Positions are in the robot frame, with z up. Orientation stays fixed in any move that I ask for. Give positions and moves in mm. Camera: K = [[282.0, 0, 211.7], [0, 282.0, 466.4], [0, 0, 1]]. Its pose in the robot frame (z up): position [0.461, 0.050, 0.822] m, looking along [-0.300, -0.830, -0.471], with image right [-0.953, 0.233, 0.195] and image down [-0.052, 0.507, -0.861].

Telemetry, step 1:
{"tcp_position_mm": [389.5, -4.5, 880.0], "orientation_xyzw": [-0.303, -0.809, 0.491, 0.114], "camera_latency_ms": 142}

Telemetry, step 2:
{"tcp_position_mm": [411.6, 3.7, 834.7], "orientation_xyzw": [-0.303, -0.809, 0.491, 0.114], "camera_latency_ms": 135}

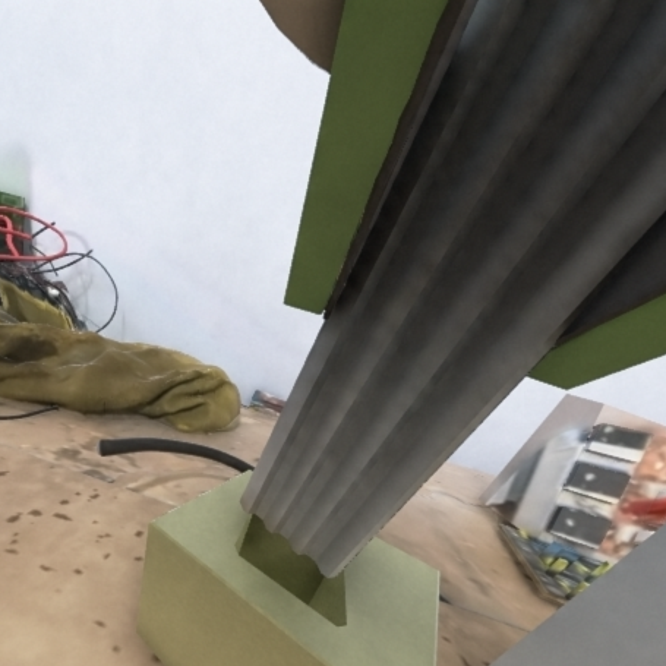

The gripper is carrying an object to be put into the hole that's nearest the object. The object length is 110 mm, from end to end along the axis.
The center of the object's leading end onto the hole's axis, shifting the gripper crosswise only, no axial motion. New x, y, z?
[412.6, 11.0, 834.7]
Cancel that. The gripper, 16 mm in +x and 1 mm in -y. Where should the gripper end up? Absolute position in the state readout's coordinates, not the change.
[427.6, 2.7, 834.7]
